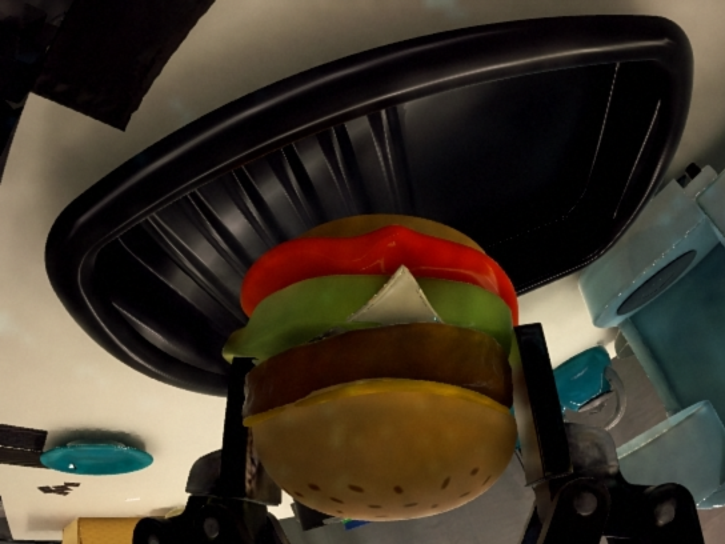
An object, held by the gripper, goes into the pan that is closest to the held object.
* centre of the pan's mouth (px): [428, 251]
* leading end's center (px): [382, 292]
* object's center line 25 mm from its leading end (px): [384, 370]
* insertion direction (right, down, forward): [-0.38, -0.82, 0.43]
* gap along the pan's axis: 18.5 mm
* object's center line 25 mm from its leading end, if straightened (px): [413, 365]
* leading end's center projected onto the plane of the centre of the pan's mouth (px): [364, 248]
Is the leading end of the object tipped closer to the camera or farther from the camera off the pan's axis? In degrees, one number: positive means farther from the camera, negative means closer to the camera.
4.5
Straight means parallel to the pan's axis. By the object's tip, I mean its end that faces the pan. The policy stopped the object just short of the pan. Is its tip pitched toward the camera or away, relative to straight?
Its tip is pitched away from the camera.
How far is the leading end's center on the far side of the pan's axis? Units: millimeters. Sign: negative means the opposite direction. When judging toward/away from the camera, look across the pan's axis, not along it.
-17.2
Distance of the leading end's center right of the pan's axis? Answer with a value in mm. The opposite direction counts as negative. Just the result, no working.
-19.5
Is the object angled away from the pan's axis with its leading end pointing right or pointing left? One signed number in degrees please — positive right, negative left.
17.5
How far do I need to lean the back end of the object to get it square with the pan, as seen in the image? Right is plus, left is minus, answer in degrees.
17.5°
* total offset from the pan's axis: 26.0 mm
